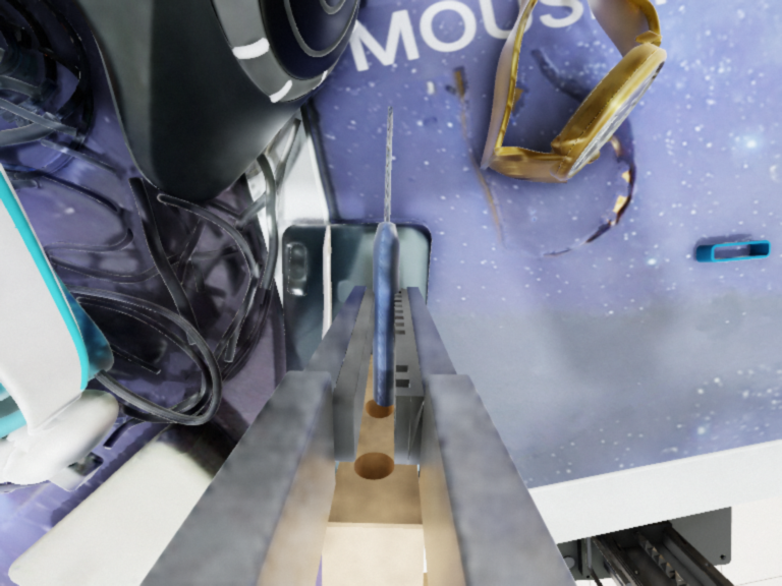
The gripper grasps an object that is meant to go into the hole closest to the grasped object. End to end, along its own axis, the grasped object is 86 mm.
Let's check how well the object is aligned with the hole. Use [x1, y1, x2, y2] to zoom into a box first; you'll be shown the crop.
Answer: [300, 240, 510, 450]
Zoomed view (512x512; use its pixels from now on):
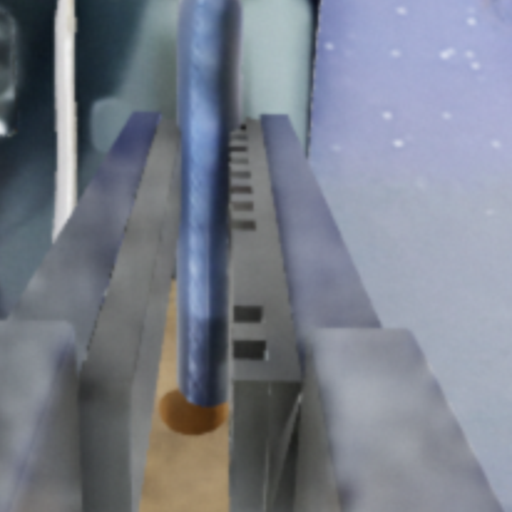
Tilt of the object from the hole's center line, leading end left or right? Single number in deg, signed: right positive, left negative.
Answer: 0
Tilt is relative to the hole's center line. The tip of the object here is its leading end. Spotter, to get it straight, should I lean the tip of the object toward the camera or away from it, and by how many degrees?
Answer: Toward the camera, 4°
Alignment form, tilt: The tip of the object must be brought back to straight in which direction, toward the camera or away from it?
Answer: The tip must be brought back 4° toward the camera.
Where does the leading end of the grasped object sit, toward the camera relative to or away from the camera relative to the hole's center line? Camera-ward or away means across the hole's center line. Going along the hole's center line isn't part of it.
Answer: toward
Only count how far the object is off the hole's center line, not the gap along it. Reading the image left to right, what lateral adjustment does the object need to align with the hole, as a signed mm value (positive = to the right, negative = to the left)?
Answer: -2 mm
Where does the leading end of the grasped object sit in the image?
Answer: [208, 385]
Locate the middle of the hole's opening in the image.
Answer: [194, 409]
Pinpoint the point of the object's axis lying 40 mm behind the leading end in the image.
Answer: [211, 80]
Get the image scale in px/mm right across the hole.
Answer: 7.3
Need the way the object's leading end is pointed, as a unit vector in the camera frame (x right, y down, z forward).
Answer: [-0.01, 0.99, 0.17]
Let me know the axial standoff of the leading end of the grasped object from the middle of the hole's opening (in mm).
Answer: 6 mm
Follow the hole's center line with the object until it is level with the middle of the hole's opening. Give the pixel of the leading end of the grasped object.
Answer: [207, 426]
